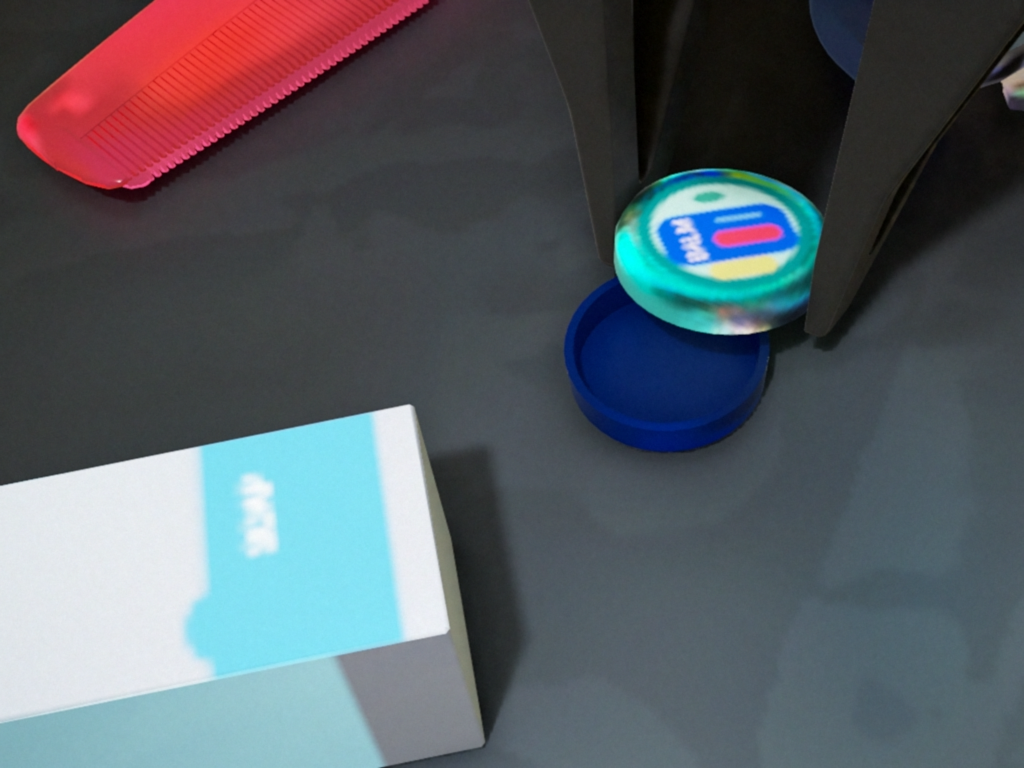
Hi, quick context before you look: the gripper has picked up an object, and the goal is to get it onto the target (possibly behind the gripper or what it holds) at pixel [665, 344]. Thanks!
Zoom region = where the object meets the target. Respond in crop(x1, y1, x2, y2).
crop(450, 0, 1000, 550)
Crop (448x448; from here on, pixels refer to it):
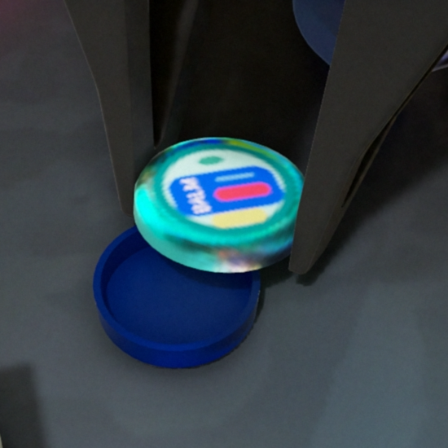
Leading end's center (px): [220, 212]
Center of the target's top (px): [175, 280]
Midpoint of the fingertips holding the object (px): [220, 234]
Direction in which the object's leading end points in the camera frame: [0.01, 0.70, 0.71]
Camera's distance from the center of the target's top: 26.3 cm
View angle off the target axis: 36°
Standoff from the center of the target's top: 7.2 mm
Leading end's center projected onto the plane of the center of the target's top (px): [220, 233]
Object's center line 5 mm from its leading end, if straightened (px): [221, 196]

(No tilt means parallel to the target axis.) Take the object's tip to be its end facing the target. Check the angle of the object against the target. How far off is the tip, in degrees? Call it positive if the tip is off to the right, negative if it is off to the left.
-5°

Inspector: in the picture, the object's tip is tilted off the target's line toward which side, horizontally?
Left

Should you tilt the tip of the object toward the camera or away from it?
away

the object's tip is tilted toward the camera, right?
yes

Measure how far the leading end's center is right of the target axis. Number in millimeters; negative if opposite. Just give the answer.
+9.5

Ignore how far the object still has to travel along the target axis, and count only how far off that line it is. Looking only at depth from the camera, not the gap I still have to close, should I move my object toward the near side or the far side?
Toward the near side.

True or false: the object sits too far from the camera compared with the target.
True
